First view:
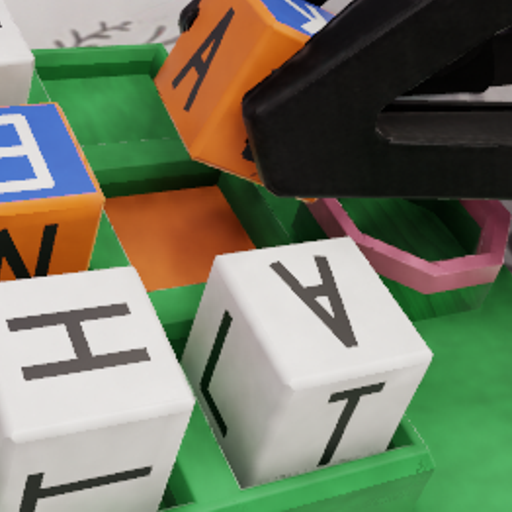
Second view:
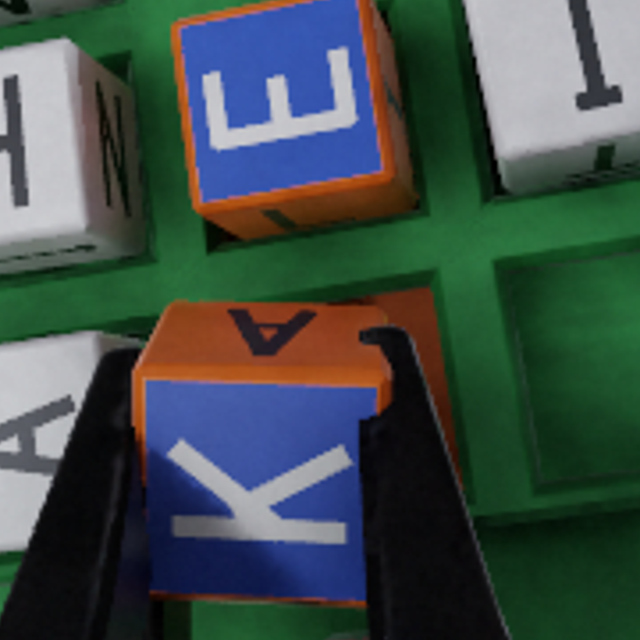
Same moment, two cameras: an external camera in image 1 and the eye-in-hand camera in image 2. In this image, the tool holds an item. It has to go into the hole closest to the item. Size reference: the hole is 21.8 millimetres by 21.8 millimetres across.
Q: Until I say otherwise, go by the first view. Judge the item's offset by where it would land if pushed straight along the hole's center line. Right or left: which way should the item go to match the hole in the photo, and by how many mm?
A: Left, 2.2 mm
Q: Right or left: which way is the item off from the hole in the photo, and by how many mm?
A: Right, 2.2 mm
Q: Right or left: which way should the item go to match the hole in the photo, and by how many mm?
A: Left, 2.2 mm
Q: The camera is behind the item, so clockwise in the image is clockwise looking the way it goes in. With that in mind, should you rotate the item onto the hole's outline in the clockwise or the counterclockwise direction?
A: Rotate it in the counterclockwise direction.
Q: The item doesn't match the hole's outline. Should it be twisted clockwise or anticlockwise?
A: anticlockwise
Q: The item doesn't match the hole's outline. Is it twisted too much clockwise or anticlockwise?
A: clockwise
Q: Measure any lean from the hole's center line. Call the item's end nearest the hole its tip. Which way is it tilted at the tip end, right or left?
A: left
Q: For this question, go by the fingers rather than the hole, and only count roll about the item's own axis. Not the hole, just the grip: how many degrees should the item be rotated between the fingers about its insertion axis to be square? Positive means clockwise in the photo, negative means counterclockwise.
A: -6°
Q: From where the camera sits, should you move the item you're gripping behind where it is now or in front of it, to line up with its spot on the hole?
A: Behind
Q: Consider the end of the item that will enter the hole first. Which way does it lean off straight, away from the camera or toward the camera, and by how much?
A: Toward the camera, 17°
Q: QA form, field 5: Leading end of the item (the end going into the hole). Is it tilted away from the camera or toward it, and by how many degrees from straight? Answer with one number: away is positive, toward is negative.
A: -17°
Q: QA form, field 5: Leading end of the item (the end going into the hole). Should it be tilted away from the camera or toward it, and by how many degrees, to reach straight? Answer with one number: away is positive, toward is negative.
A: 17°
